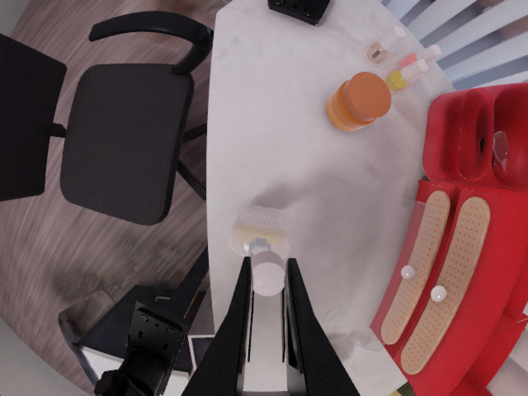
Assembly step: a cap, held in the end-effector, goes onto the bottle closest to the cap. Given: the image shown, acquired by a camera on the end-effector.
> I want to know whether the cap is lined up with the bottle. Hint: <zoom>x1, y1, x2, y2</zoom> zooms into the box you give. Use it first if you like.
<zoom>220, 230, 320, 330</zoom>
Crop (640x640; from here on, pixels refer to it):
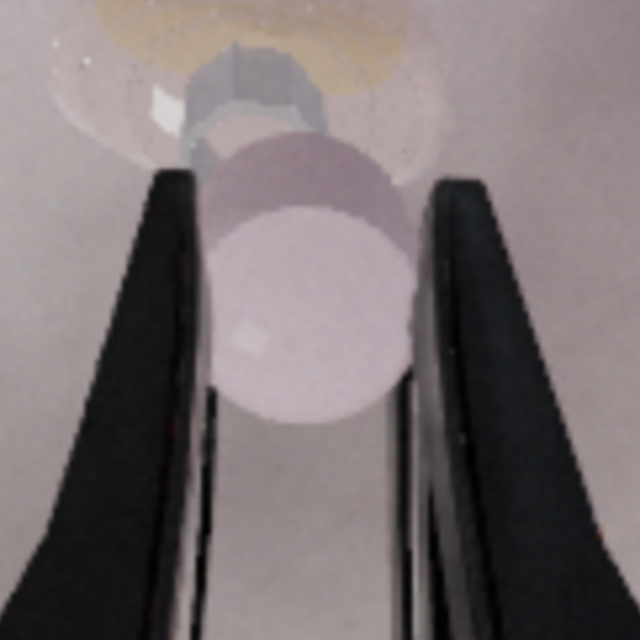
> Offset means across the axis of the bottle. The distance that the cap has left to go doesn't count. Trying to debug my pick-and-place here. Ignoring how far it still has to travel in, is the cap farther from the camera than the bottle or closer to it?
Farther
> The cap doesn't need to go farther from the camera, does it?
No, it doesn't.
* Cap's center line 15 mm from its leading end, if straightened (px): (304, 307)
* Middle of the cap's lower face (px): (299, 238)
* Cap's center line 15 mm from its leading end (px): (302, 287)
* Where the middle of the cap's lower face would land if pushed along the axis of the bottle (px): (295, 192)
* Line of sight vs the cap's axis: 16°
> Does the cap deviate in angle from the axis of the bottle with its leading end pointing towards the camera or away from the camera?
Away
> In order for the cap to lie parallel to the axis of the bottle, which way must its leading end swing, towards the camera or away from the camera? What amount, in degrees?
8° towards
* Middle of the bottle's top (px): (251, 174)
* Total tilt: 8°
